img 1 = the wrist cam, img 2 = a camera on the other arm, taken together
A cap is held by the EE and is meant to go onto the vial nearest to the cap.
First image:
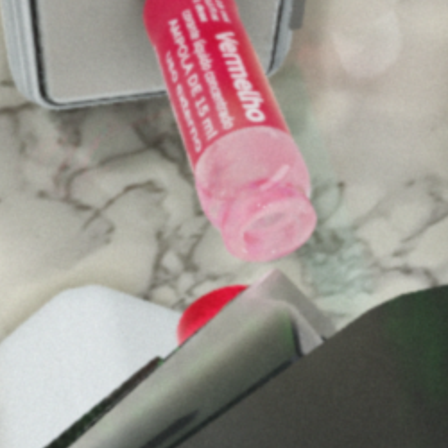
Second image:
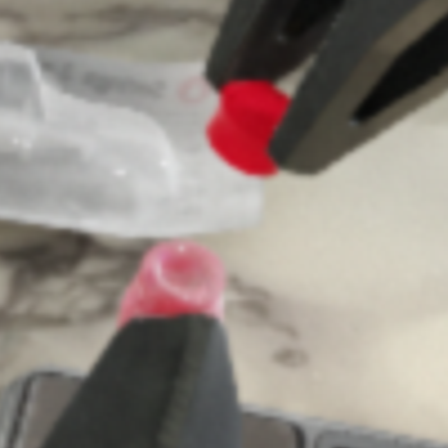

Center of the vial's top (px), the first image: (271, 234)
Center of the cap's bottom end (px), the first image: (231, 327)
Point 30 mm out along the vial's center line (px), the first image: (331, 394)
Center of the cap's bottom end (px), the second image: (243, 146)
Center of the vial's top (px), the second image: (184, 268)
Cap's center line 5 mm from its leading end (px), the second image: (256, 126)
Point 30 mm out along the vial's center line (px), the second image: (221, 139)
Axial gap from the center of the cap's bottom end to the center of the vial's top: 19.5 mm
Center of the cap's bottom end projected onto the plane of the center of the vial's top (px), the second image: (220, 228)
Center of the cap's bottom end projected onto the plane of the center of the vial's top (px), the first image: (199, 224)
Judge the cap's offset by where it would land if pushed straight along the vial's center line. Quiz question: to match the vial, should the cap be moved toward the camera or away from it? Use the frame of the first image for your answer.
Away from it
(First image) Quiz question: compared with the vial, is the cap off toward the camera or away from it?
Toward it
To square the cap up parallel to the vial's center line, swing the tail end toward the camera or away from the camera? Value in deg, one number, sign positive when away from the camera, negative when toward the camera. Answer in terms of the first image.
+15
